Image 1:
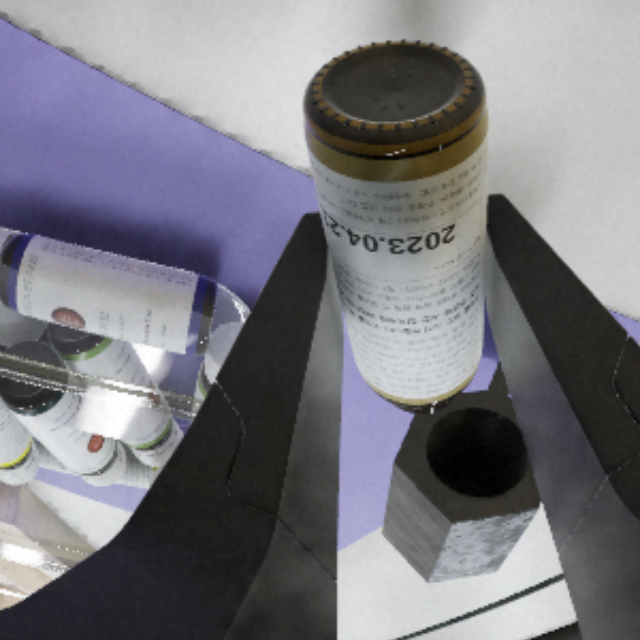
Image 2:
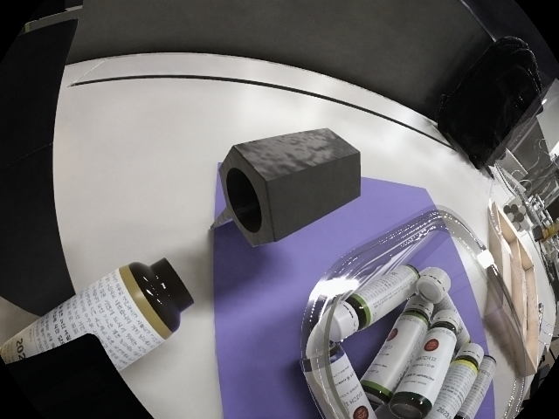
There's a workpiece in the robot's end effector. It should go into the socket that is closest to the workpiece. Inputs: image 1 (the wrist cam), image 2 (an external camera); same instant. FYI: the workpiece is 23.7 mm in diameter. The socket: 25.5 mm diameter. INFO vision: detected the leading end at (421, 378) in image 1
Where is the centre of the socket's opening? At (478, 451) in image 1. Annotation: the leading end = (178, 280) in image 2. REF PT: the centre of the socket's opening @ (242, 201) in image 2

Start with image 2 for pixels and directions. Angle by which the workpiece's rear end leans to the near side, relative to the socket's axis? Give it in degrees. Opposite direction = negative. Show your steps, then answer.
Leading end at (178, 280)
20 mm back along its center line: (123, 316)
If it were straight, that would be at (120, 306)
The difference has a component of 2.7 px to the near side
At about 1.06 px/mm, that's 2.7 / 1.06 = 2.5 mm
Its rear end leans asin(2.5 / 20) = 7° that way, so its leading end points to the far side
Answer: 7
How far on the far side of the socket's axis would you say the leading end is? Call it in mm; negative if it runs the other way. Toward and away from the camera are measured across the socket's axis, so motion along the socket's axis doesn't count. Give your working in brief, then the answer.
Image 2: leading end at (178, 280), socket at (242, 201)
Image 1: leading end at (421, 378), socket at (478, 451)
Let g be the gap along the axis, d the offset away from image 2's camera, and s the offset downward in image 2
s ≈ 15.5 mm
In image 2 it looks 26.3 mm out along the axis: 0.92 g + 0.39 d - 0.04 s = 26.3
In image 1 it looks 9.8 mm out along the axis: 0.5 g + 0.86 d = 9.8
Solving: g = 32.4 mm, d = -7.5 mm
Answer: -7.5
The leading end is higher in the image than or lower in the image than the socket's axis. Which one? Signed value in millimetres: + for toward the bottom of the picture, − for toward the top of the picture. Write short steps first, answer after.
Leading end at (178, 280), socket at (242, 201)
Gap along the axis ≈ 32.5 mm
Pushed straight in, it lands at (267, 237)
Its miss has a component of 44.1 px toward the bottom of the picture
Scale that way ≈ 2.84 px/mm
Offset = 44.1 / 2.84 = 15.5 mm
Answer: 15.5
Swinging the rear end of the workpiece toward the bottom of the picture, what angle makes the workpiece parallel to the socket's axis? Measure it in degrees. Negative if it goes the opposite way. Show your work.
Leading end at (178, 280)
20 mm back along its center line: (123, 316)
If it were straight, that would be at (120, 306)
The difference has a component of 8.8 px toward the bottom of the picture
At about 3.56 px/mm, that's 8.8 / 3.56 = 2.5 mm
Its rear end leans asin(2.5 / 20) = 7° that way, so its leading end points toward the top of the picture
Answer: -7
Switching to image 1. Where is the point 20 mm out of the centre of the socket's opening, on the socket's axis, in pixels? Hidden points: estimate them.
(494, 408)
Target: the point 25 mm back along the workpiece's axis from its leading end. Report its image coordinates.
(413, 304)
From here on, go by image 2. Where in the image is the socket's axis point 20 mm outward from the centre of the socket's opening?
(191, 220)
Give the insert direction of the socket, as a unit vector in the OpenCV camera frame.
[0.78, -0.34, 0.52]
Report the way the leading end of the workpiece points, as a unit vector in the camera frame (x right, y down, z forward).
[0.66, -0.42, 0.62]
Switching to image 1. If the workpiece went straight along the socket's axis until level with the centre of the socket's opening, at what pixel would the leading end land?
(406, 453)
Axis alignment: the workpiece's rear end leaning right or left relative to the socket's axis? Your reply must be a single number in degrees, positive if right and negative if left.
-8
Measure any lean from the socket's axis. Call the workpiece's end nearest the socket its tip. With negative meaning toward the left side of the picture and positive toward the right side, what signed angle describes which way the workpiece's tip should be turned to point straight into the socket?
-8°
